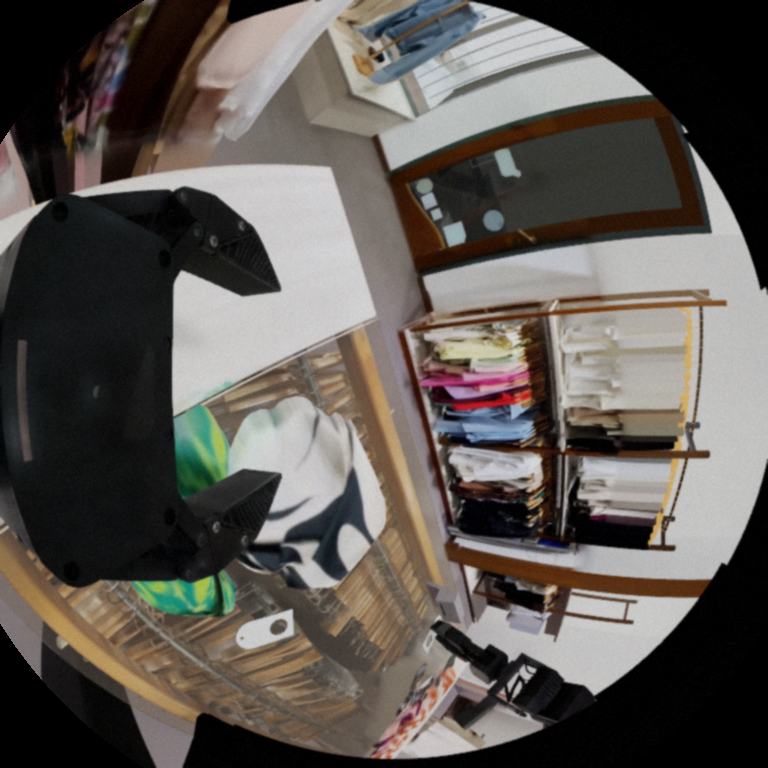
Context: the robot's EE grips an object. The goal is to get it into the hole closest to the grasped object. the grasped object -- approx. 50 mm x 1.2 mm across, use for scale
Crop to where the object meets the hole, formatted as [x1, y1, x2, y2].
[370, 570, 470, 670]
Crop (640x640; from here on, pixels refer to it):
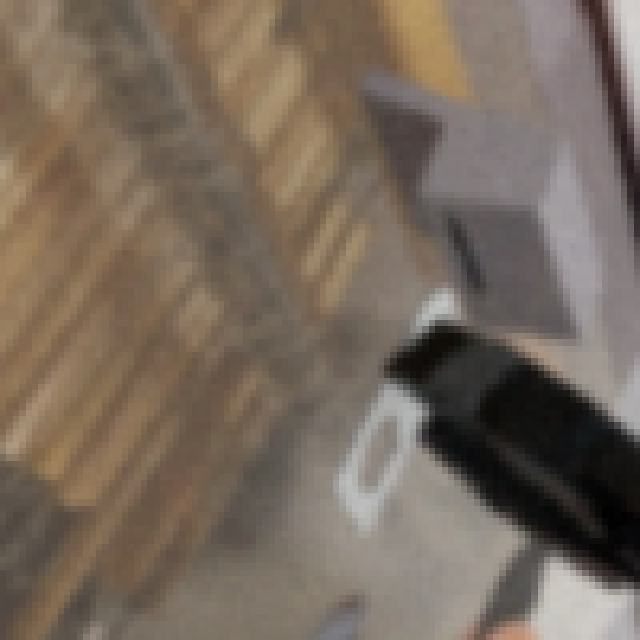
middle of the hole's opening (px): (465, 255)
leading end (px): (451, 297)
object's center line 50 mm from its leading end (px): (394, 417)
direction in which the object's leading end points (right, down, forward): [0.46, -0.39, 0.80]
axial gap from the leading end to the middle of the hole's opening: 12.0 mm
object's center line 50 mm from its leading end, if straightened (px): (401, 420)
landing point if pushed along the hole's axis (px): (463, 268)
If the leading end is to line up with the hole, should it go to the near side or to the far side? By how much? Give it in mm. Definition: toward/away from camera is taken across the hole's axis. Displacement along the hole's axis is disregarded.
Hard to tell from this view: somewhere between 16.0 mm to the near side and 8.0 mm to the far side. A closer look or another angle would help.
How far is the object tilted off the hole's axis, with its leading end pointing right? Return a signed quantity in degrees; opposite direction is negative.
3
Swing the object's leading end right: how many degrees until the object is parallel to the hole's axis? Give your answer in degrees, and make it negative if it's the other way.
-3
